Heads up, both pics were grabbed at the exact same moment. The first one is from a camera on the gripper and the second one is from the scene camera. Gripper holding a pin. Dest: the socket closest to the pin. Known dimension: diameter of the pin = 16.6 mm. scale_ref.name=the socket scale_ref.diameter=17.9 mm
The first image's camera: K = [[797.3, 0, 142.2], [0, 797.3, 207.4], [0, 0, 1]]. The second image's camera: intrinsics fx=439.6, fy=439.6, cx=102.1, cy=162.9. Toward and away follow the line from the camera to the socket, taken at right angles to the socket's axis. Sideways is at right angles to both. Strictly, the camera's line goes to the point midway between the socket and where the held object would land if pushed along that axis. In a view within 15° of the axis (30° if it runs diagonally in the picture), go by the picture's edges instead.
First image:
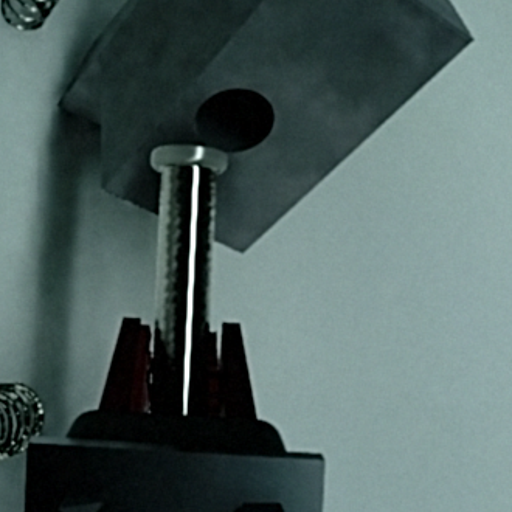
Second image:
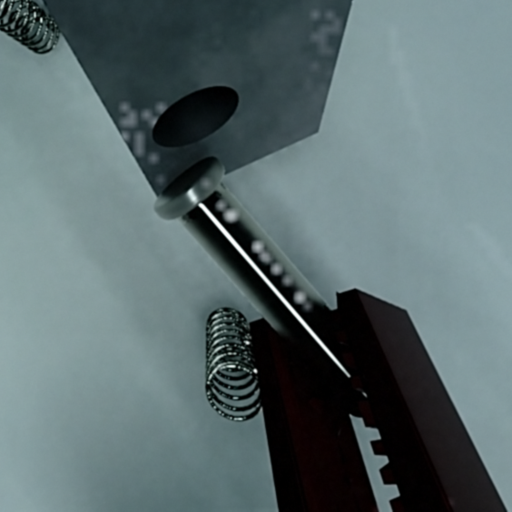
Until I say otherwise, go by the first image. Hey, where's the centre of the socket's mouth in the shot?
(233, 122)

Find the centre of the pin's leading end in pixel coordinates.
(189, 152)

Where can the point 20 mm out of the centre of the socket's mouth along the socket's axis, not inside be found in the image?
(245, 181)

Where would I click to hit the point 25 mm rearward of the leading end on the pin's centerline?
(184, 266)

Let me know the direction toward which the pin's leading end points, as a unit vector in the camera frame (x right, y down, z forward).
[0.05, -0.99, 0.16]

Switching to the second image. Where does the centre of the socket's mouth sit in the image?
(195, 119)

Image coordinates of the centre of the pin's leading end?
(182, 181)

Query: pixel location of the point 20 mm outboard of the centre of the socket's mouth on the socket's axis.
(245, 207)

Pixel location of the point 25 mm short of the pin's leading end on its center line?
(261, 272)

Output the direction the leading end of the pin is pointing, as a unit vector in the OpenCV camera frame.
[-0.66, -0.75, -0.05]

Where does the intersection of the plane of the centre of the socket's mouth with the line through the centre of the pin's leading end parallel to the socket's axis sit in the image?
(167, 152)

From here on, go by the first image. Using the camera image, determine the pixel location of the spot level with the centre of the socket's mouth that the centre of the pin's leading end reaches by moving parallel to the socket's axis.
(186, 131)

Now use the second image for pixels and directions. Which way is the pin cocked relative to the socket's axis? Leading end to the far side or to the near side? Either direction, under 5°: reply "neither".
near side

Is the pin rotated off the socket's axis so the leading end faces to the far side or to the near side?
near side

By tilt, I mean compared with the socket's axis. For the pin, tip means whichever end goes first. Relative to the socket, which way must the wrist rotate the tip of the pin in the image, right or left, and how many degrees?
Right, 13.0 degrees

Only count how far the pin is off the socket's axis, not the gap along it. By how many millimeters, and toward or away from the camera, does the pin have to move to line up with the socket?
7.3 mm toward the camera.

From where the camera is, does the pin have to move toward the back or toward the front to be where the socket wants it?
front

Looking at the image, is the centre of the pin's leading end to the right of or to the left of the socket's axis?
left

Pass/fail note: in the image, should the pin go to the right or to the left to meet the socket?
To the right

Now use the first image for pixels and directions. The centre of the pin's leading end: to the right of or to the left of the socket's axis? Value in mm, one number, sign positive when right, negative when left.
-10.7
